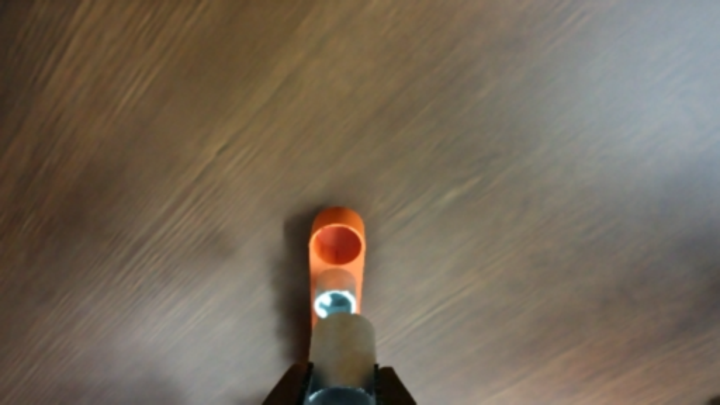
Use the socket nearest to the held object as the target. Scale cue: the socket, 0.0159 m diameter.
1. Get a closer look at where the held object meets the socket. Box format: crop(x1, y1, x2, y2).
crop(210, 125, 490, 405)
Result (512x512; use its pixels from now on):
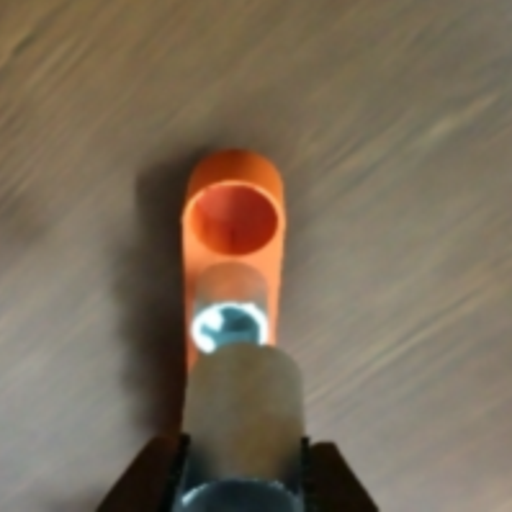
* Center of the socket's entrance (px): (233, 221)
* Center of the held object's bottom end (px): (245, 380)
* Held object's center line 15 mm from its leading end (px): (243, 476)
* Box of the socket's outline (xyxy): [189, 185, 277, 255]
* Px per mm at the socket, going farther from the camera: 4.4
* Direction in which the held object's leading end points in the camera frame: [-0.01, -0.51, 0.86]
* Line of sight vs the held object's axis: 48°
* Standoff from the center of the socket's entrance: 40 mm
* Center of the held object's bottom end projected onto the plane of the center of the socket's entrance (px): (250, 211)
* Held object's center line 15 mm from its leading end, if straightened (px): (242, 476)
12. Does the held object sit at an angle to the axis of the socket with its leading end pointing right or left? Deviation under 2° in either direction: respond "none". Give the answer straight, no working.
none
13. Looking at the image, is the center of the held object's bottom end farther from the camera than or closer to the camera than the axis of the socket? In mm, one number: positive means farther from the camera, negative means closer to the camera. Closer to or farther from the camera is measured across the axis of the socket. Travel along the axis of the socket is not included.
-2
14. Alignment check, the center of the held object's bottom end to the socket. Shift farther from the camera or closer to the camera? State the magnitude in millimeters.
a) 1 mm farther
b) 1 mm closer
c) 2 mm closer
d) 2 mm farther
d
